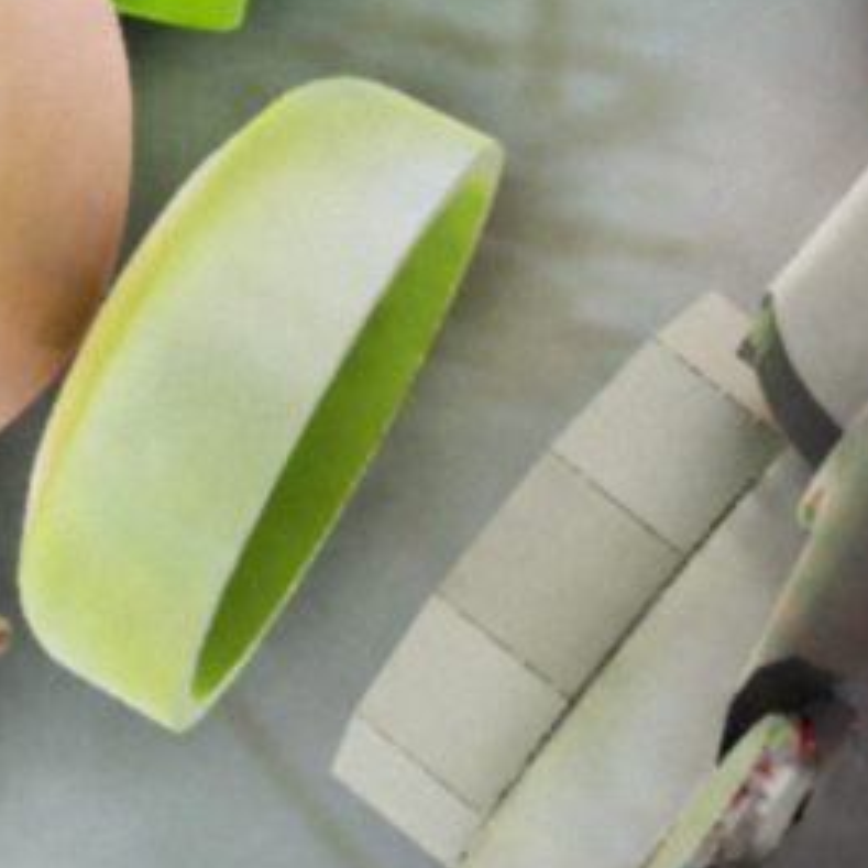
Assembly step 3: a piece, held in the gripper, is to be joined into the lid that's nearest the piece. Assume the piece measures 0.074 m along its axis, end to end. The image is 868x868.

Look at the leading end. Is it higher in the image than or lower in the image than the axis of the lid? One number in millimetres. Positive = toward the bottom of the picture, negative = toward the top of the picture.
-0.4
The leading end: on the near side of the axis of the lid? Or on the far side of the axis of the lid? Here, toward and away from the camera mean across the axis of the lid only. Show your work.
Leading end at (532,534), lid at (342,438)
Gap along the axis ≈ 14.0 mm
Pushed straight in, it lands at (328,423)
Its miss has a component of 20.5 px to the near side
Scale that way ≈ 1.91 px/mm
Offset = 20.5 / 1.91 = 10.7 mm
=> Near side
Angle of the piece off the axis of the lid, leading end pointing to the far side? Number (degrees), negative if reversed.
5
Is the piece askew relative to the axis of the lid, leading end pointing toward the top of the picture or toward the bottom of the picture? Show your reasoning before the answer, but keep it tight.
Leading end at (532,534)
10 mm back along its center line: (660,637)
If it were straight, that would be at (677,613)
The difference has a component of 28.9 px toward the bottom of the picture
At about 16.59 px/mm, that's 28.9 / 16.59 = 1.7 mm
Its rear end leans asin(1.7 / 10) = 10° that way, so its leading end points toward the top of the picture
=> Up
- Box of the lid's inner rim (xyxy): [191, 179, 486, 700]
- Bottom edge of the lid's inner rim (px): (198,701)
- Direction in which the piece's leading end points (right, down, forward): [-0.78, -0.62, 0.08]
